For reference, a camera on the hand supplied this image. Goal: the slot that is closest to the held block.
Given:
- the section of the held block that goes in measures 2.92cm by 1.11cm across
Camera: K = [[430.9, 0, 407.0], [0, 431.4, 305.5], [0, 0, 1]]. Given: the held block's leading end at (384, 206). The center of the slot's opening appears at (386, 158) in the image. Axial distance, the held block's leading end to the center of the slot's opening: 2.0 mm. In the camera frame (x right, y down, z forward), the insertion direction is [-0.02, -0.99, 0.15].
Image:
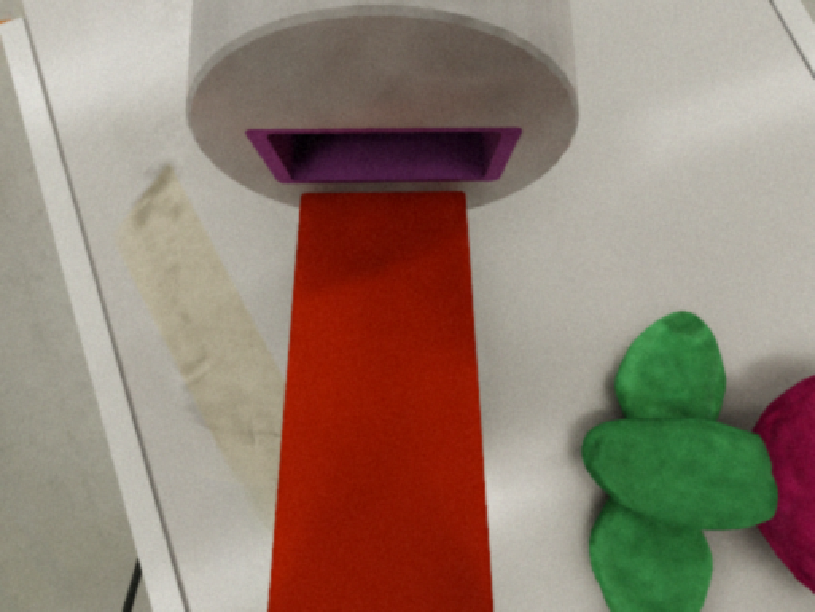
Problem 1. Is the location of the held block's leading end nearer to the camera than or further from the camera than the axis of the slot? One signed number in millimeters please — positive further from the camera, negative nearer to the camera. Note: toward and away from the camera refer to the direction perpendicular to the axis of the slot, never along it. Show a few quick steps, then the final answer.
Leading end at (384, 206), slot at (386, 158)
Gap along the axis ≈ 2.0 mm
Pushed straight in, it lands at (384, 196)
Its miss has a component of 37.7 px further from the camera
Scale that way ≈ 2.56 px/mm
Offset = 37.7 / 2.56 = 14.7 mm
Final answer: 14.7
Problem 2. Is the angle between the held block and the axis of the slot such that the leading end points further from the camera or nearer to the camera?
Further
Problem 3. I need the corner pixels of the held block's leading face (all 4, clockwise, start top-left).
(299, 190), (466, 188), (459, 220), (313, 222)
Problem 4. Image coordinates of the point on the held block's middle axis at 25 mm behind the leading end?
(384, 336)
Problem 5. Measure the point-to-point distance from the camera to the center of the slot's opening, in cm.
7.0 cm
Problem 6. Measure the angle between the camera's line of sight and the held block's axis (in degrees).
58
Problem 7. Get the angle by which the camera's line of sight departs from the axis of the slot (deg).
63
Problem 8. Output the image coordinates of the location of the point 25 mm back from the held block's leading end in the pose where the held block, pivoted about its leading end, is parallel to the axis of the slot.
(386, 340)
